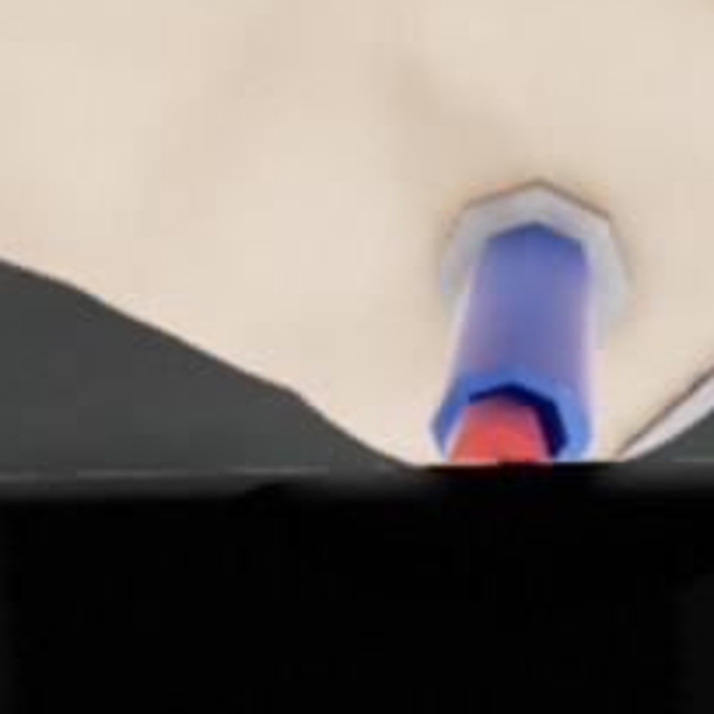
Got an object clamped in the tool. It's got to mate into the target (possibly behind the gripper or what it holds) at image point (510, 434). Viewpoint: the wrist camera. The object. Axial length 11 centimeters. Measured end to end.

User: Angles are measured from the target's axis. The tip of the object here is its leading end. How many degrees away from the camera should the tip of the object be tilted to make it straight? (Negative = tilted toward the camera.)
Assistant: -13°
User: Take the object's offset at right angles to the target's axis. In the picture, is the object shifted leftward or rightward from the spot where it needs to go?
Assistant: It's shifted leftward.
